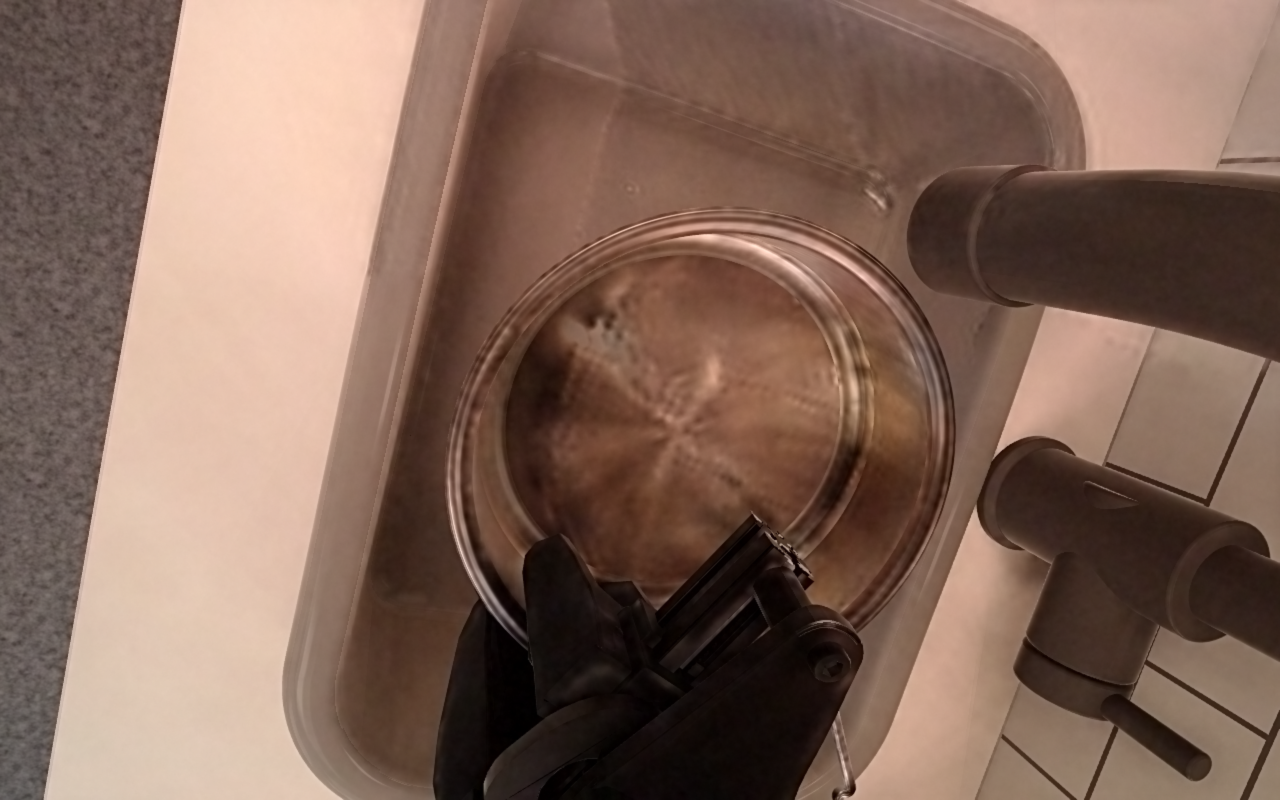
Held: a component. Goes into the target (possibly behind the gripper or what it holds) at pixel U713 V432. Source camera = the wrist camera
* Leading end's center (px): [676, 426]
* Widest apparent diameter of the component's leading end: 384 px
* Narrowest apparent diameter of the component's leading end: 352 px
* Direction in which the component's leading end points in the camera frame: [-0.20, -0.29, 0.94]
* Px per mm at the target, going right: 3.6
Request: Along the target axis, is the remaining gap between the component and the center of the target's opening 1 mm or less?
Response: No
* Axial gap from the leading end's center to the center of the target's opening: 29.1 mm
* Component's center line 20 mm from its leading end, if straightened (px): [710, 453]
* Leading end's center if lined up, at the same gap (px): [760, 467]
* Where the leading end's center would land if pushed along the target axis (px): [639, 395]
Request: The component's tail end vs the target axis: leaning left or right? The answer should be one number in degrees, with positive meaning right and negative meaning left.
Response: -5
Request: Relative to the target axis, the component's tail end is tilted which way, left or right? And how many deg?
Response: 5° left
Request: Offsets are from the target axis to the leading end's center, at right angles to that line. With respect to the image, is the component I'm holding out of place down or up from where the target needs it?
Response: up
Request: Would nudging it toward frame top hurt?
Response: Yes
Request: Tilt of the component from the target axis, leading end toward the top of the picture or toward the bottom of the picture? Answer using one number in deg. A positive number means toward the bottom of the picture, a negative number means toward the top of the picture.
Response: -3
